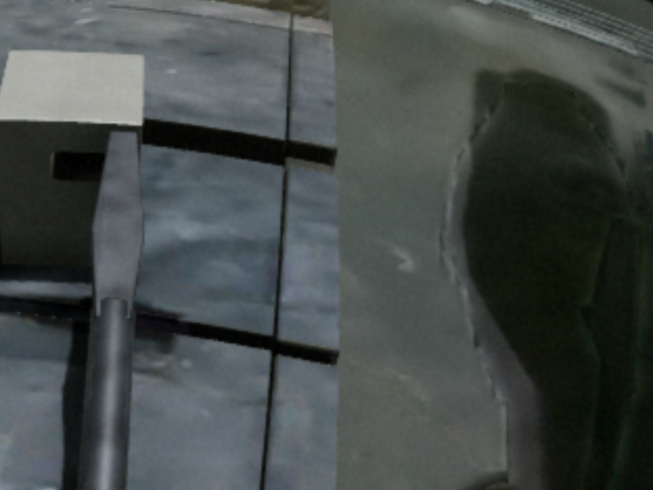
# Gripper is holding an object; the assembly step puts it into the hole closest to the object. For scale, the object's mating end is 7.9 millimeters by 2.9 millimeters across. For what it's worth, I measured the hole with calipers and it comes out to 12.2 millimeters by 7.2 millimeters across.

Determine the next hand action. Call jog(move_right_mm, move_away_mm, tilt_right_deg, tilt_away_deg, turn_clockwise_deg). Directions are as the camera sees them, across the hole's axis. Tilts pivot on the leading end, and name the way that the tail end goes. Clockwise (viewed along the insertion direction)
jog(-7.4, 11.4, 0, -7, -1)
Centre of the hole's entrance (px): (81, 166)
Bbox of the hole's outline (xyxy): [50, 151, 113, 182]
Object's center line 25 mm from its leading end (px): (118, 216)
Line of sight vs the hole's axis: 32°
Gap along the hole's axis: 4.2 mm
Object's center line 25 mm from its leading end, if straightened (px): (120, 203)
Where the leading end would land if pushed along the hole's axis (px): (123, 123)
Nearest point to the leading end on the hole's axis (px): (80, 177)
